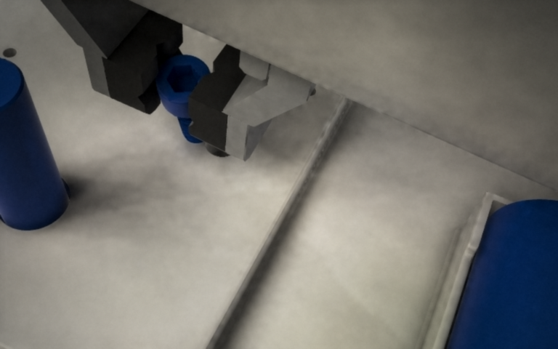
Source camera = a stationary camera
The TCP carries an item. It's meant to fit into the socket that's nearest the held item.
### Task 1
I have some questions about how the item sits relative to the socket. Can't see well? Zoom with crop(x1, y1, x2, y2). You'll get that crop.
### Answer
crop(110, 0, 270, 160)
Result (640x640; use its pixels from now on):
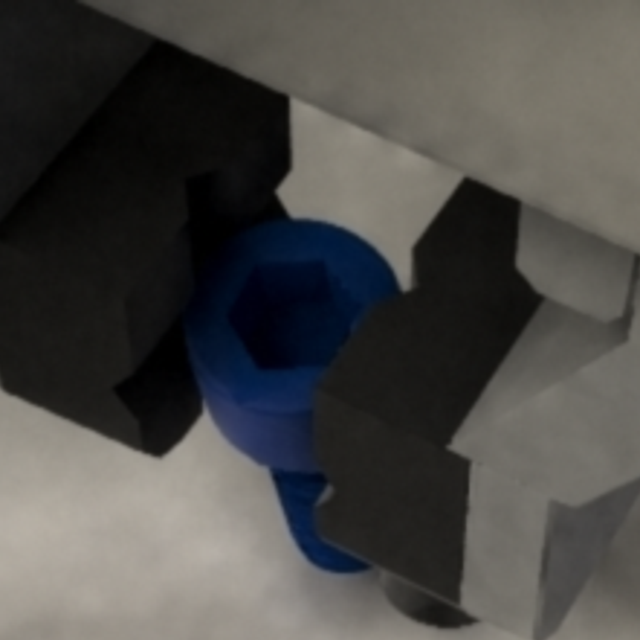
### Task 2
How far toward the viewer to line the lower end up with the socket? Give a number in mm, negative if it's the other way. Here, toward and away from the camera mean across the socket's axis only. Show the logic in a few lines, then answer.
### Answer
Lower end at (349, 518), socket at (448, 572)
Gap along the axis ≈ 2.0 mm
Pushed straight in, it lands at (350, 536)
Its miss has a component of 36.7 px away from the viewer
Scale that way ≈ 11.66 px/mm
Offset = 36.7 / 11.66 = 3.1 mm
So: 3.1
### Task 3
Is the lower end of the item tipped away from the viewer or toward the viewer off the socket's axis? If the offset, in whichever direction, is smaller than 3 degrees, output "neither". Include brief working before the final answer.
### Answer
If it were straight, the item would be seen about 39° from end-on
It's seen about 25° from end-on
Its upper end leans 39 - 25 = 14° toward the viewer, so its lower end points away from the viewer
So: away
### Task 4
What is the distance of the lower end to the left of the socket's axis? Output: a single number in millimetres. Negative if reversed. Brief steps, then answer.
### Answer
Lower end at (349, 518), socket at (448, 572)
Gap along the axis ≈ 2.0 mm
Pushed straight in, it lands at (350, 536)
Its miss has a component of 97.1 px to the left
Scale that way ≈ 14.82 px/mm
Offset = 97.1 / 14.82 = 6.6 mm
So: 6.6
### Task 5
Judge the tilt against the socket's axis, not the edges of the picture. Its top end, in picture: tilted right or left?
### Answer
left
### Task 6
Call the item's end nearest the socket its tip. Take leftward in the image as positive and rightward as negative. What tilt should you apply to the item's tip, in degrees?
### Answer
5°
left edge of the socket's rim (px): (381, 573)
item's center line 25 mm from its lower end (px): (299, 340)
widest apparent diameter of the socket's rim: 131 px
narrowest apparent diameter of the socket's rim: 103 px
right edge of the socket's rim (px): (514, 571)
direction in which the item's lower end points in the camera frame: [-0.01, 0.34, 0.94]
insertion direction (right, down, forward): [-0.08, 0.57, 0.82]
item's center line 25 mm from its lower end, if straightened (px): (337, 250)
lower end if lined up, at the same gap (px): (448, 554)
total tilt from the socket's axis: 16 degrees
